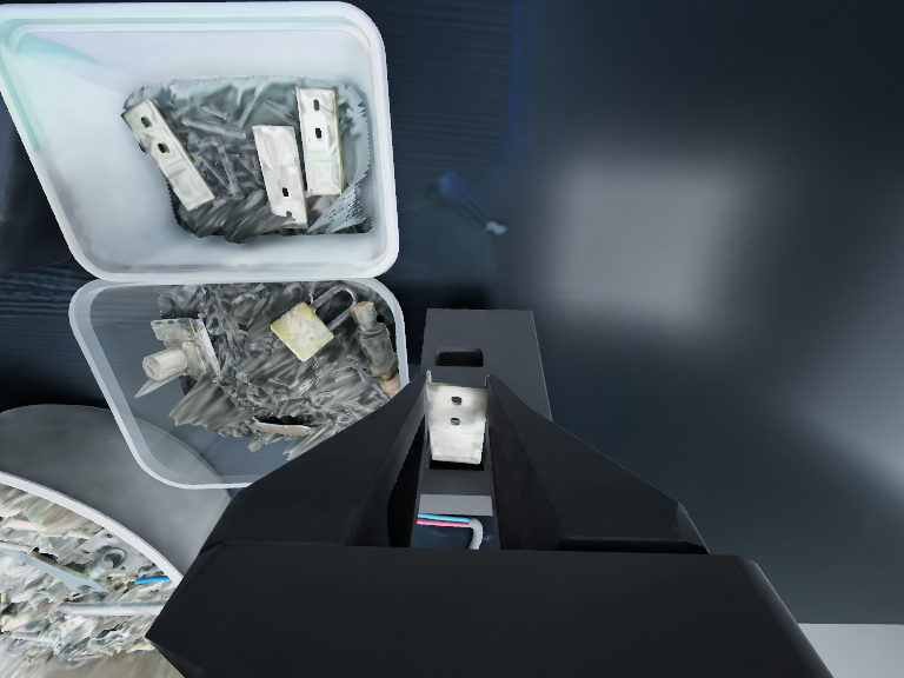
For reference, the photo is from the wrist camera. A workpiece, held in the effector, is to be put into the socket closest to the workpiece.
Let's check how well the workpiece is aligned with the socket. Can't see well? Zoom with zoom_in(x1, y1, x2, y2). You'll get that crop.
zoom_in(350, 340, 520, 510)
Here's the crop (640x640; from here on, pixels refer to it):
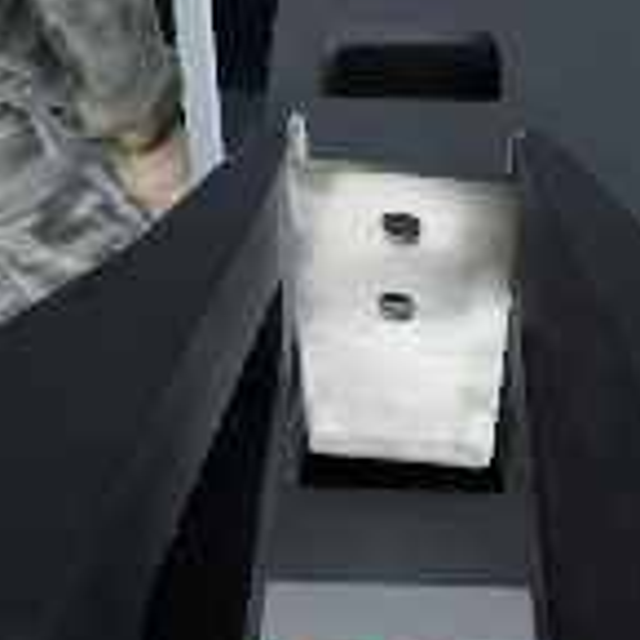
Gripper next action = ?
Roll the workpiece 4 degrees counterclockwise, as seen from its tail end. Then push it straight in.
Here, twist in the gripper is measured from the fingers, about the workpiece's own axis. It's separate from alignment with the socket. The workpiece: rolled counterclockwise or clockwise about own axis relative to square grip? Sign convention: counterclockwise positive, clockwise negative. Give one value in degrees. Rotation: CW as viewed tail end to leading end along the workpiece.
-4
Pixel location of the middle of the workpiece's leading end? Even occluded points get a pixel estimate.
[401, 428]
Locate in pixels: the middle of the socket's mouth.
[400, 432]
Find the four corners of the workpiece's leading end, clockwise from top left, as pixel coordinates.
[318, 389], [492, 404], [489, 469], [309, 452]
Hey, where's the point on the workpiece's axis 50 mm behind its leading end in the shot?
[404, 172]
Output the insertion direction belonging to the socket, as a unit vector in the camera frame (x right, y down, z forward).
[0.01, 0.70, 0.71]
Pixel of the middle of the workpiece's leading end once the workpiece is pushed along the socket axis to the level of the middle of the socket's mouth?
[401, 439]
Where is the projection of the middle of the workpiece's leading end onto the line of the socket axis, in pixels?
[400, 420]
